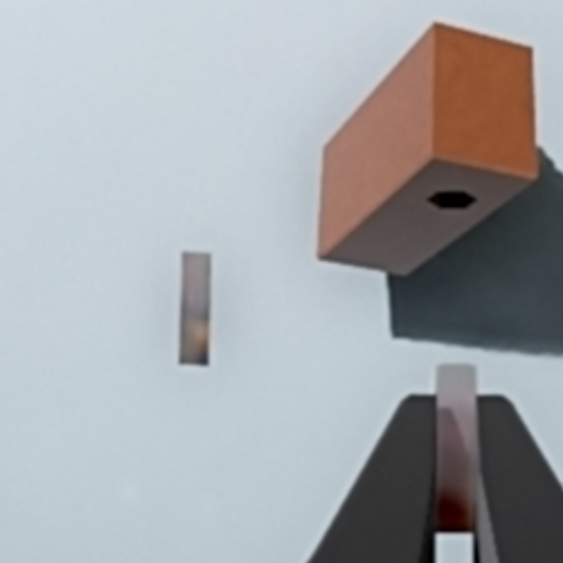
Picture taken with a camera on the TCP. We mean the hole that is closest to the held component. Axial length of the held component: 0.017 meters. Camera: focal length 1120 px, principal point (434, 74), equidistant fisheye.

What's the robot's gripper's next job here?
Swing the held component's back end 6.1 deg towards the camera, pivoting on its leading end. Shift the held component 0.0005 m left and 0.0023 m away from the camera. Then push it straight in.
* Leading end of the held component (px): (456, 366)
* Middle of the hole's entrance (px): (452, 200)
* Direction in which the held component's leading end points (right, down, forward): [0.01, -0.92, 0.40]
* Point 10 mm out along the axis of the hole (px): (451, 287)
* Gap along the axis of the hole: 0.0193 m
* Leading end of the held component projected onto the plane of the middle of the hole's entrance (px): (456, 191)
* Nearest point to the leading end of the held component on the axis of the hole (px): (450, 372)
